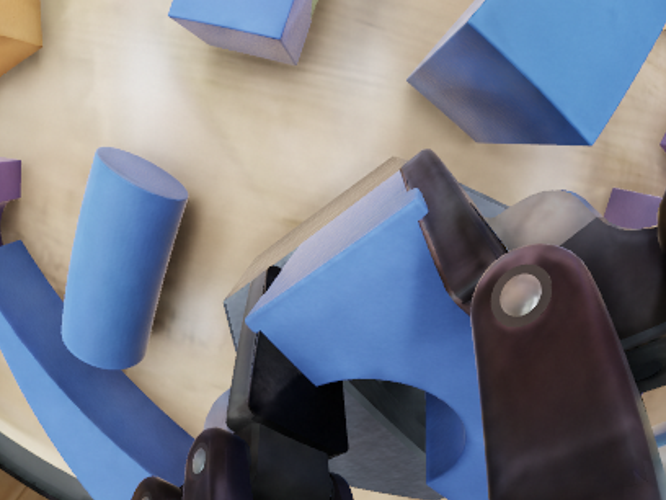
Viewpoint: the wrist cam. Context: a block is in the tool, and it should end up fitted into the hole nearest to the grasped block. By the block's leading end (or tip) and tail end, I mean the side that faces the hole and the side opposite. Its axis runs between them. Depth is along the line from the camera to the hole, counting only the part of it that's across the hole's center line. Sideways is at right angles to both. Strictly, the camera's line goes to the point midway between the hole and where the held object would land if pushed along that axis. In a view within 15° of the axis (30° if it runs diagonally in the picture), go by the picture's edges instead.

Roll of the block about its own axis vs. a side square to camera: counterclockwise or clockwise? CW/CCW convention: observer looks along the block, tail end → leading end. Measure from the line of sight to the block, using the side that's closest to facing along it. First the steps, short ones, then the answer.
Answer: Across its leading end, its midline runs from (385, 343) to (500, 273)
Square to the camera, that would run from (372, 318) to (509, 301)
So it's rolled about 28° counterclockwise
Final answer: Counterclockwise

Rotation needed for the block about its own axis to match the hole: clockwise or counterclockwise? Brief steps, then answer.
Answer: Across its leading end, its midline runs from (385, 343) to (500, 273)
Matched to the hole, that would run from (384, 342) to (501, 274)
So it's rolled about 2° counterclockwise
Final answer: Clockwise

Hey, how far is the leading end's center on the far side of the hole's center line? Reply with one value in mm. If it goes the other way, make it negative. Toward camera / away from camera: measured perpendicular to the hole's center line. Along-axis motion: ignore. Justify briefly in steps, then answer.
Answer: Leading end at (441, 310), hole at (431, 378)
Gap along the axis ≈ 5.4 mm
Pushed straight in, it lands at (436, 303)
Its miss has a component of 66.7 px toward the camera
Scale that way ≈ 2.82 px/mm
Offset = 66.7 / 2.82 = 23.7 mm
Final answer: -23.7

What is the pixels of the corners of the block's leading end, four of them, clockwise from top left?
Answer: (298, 243), (416, 157), (559, 358), (455, 415)

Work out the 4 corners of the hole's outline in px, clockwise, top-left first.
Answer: (299, 328), (414, 247), (533, 408), (441, 467)

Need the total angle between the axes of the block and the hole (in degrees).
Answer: 12 deg
